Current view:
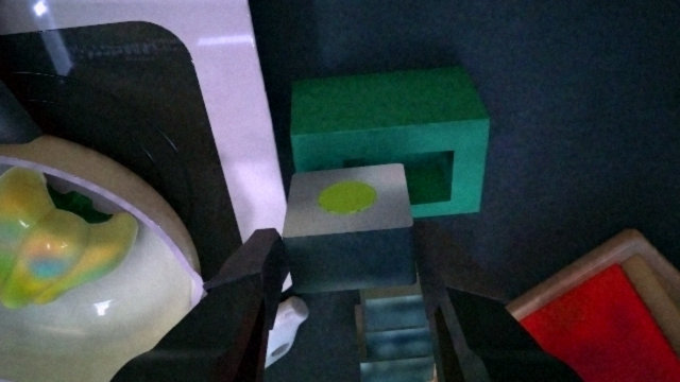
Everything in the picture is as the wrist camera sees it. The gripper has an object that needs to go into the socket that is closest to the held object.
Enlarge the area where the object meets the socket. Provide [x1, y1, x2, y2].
[210, 0, 540, 330]
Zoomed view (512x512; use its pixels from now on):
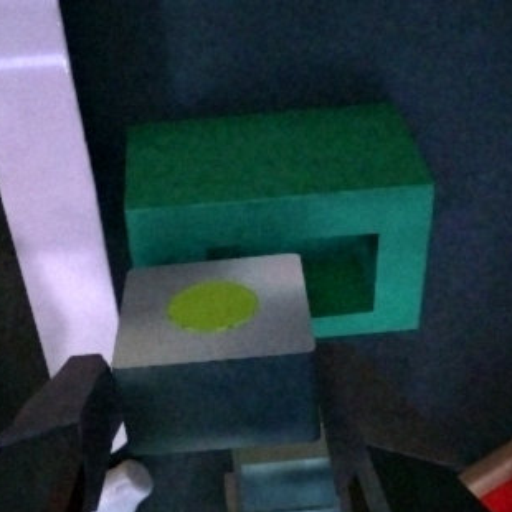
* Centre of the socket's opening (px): (292, 281)
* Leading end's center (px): (218, 301)
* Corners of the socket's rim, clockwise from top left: (205, 247), (379, 232), (373, 312), (211, 327)
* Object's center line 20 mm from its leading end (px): (218, 353)
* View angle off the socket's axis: 38 degrees
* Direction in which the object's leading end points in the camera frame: [0.02, -0.52, 0.85]
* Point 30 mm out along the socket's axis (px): (312, 369)
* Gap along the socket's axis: 6.6 mm
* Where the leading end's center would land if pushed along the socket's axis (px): (216, 284)
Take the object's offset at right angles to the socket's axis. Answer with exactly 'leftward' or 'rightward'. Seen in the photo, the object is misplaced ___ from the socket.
leftward
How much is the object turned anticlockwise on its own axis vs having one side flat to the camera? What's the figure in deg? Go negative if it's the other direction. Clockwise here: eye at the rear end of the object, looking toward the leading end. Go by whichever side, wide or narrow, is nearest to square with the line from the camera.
+6
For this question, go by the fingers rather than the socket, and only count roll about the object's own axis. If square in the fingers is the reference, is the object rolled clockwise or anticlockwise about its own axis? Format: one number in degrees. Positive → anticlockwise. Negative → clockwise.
+6
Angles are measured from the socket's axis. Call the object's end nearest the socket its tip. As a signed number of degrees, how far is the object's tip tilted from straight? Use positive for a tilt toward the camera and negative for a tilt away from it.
-7°
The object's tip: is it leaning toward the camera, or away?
away
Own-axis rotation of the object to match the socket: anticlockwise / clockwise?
Clockwise
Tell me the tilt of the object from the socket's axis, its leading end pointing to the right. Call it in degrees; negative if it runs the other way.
+3
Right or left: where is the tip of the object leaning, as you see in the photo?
right
